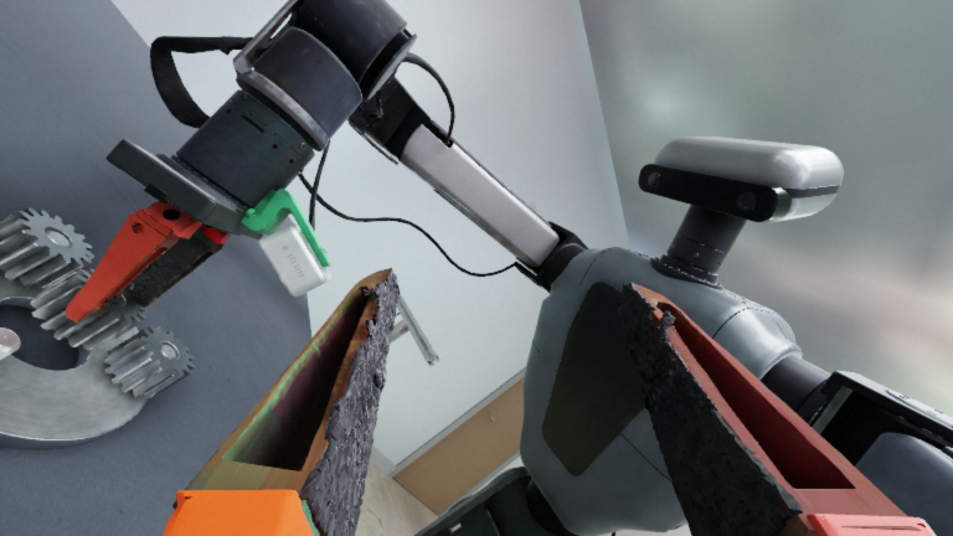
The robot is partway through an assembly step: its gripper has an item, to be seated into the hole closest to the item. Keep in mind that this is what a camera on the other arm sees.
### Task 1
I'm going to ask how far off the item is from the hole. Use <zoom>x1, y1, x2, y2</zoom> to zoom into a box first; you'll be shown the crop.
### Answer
<zoom>0, 240, 190, 430</zoom>
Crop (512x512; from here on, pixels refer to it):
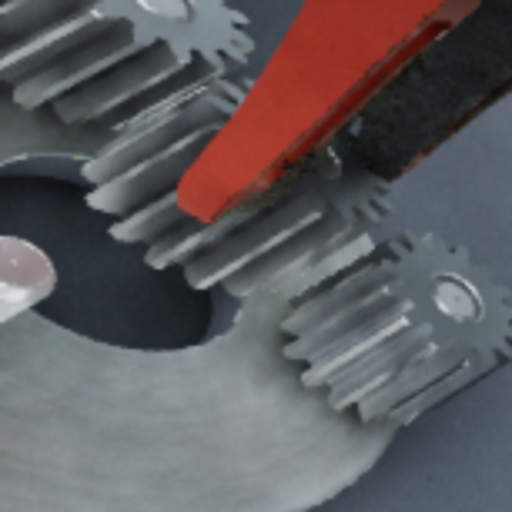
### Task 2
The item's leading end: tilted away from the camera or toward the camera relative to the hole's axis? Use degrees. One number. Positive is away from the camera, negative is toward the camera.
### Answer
-4.7
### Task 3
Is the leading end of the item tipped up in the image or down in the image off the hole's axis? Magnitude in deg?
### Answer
1.5° down
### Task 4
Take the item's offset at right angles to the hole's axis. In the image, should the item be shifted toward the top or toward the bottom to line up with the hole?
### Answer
Toward the top
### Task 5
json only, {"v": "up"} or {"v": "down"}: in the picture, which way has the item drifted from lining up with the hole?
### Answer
{"v": "down"}
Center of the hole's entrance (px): (119, 251)
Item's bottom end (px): (192, 221)
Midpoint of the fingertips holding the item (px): (281, 171)
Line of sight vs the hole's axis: 55.2°
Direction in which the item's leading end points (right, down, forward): [-0.77, 0.59, -0.23]
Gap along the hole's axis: 13.2 mm
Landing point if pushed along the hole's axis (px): (131, 256)
